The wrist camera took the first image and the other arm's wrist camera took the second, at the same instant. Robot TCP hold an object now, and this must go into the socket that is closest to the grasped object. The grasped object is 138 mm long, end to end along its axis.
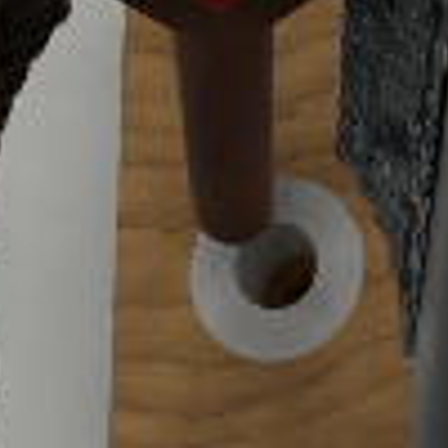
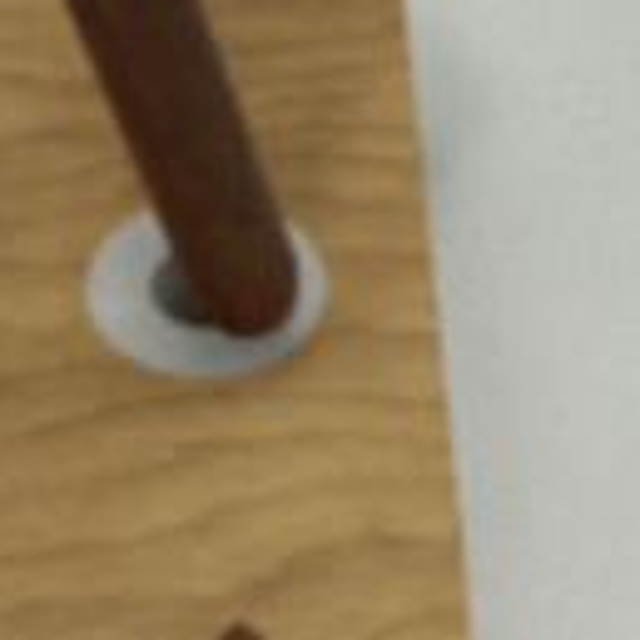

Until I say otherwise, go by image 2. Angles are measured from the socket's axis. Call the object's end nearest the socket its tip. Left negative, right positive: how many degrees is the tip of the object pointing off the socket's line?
15.2°

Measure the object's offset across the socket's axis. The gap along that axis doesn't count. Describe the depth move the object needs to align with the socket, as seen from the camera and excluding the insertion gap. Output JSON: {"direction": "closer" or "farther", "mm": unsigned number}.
{"direction": "farther", "mm": 6.1}

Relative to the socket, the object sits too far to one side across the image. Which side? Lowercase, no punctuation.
right

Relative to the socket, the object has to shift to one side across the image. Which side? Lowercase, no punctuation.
left

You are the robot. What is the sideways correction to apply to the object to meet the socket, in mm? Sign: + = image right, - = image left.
-4.8 mm
